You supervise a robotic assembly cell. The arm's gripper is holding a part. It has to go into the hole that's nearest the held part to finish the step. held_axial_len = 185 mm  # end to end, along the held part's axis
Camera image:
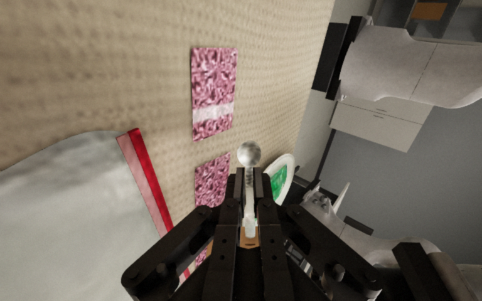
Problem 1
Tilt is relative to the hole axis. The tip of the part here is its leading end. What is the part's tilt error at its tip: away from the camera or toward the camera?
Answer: The tip is off by 7° away from the camera.

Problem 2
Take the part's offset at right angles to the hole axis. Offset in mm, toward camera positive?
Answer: -3.7 mm
